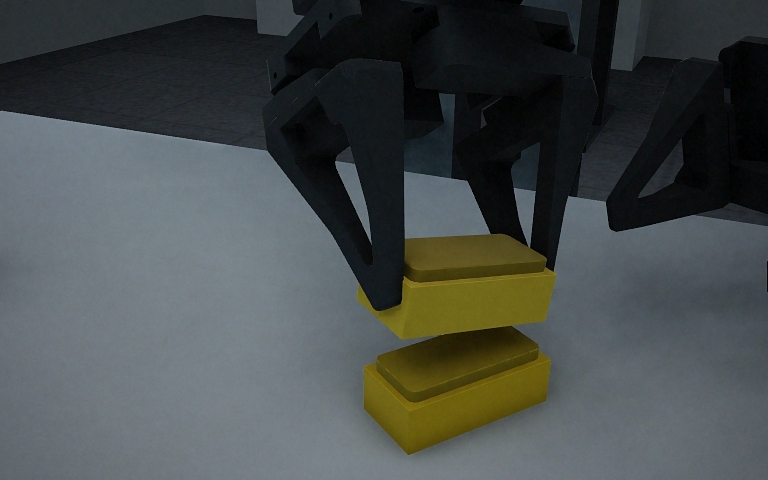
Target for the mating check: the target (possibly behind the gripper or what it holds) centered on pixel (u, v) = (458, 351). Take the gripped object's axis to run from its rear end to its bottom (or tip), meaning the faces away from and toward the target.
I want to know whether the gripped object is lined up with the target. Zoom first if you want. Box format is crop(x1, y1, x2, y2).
crop(330, 190, 610, 470)
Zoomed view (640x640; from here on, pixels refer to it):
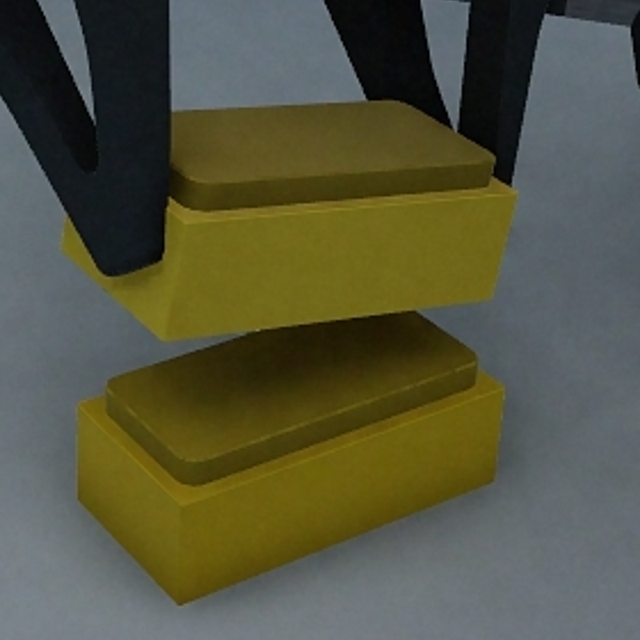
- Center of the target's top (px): (294, 369)
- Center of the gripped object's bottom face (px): (279, 275)
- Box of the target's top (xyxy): [95, 287, 489, 466]
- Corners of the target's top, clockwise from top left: (95, 379), (386, 287), (489, 359), (187, 466)
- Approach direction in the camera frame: [-0.01, 0.91, 0.42]
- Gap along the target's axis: 16.3 mm
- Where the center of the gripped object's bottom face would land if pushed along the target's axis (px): (274, 362)

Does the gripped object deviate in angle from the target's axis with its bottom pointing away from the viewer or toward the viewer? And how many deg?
Toward, 6°

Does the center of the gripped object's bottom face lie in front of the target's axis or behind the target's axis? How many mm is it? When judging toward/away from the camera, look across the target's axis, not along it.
Behind, 1.7 mm

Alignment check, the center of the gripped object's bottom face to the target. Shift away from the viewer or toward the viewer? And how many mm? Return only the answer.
Toward, 1.7 mm

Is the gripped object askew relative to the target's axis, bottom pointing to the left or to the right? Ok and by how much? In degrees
Left, 8°

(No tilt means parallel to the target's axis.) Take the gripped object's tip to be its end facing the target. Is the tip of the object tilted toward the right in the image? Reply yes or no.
no

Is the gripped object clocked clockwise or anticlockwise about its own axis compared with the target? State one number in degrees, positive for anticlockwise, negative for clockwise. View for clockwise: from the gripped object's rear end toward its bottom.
-1

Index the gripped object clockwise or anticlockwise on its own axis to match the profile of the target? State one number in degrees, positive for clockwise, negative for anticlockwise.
-1
